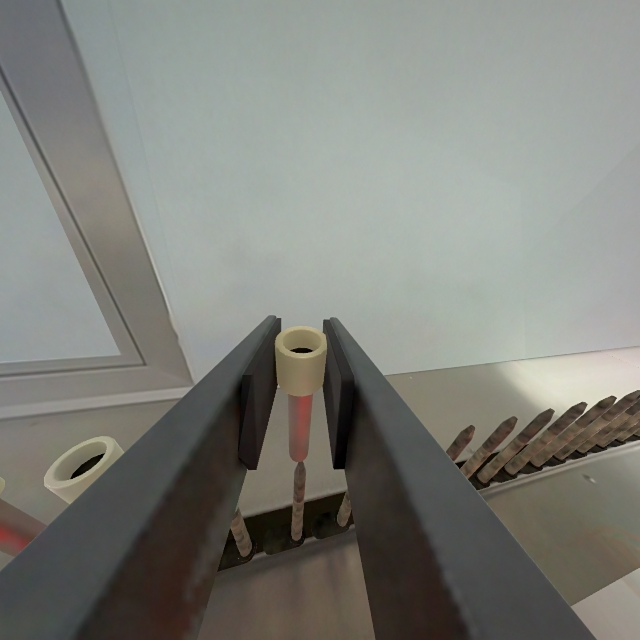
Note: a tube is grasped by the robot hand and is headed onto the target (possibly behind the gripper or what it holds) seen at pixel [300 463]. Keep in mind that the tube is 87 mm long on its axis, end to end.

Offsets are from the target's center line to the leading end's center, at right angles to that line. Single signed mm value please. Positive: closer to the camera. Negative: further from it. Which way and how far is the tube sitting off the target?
3
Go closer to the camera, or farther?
Farther.
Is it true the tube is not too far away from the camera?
Yes
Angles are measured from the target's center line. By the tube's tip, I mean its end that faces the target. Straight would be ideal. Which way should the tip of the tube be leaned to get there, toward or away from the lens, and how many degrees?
Toward the lens, 2°
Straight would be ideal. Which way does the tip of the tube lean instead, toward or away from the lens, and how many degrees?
Away from the lens, 2°
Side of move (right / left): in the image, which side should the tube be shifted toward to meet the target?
Right
